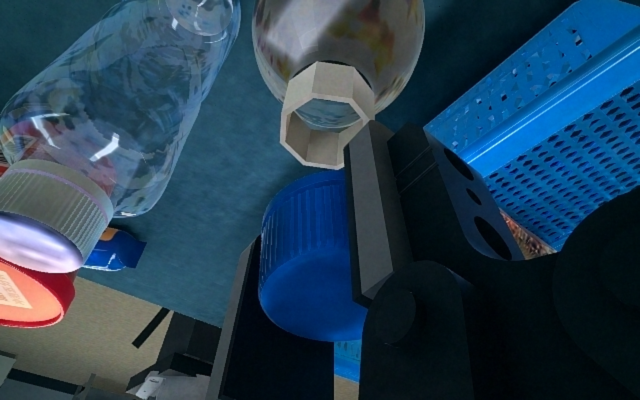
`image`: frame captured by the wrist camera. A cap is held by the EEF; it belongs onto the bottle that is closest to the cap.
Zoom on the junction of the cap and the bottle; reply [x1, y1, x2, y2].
[190, 20, 490, 320]
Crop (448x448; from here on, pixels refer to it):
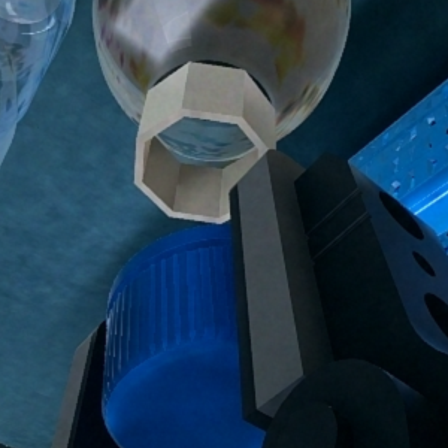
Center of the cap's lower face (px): x=219, y=309
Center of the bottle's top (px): x=203, y=170
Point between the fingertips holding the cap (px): x=221, y=318
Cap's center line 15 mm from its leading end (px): x=228, y=400
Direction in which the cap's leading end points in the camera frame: [-0.03, -0.67, 0.74]
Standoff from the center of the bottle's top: 30.3 mm
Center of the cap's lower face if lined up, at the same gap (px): x=187, y=307
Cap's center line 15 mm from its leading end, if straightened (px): x=213, y=406
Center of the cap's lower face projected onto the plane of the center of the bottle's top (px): x=229, y=172

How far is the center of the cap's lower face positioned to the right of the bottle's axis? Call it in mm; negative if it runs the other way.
4.5

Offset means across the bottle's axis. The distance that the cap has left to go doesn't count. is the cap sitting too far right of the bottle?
yes

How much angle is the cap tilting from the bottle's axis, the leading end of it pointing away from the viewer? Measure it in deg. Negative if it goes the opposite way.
5

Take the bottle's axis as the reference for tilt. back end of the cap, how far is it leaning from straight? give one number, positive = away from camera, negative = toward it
-5°

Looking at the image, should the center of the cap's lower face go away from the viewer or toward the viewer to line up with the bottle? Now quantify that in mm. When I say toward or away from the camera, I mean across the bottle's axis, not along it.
Away, 0.2 mm

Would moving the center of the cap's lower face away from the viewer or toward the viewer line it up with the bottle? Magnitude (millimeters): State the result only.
Away, 0.2 mm
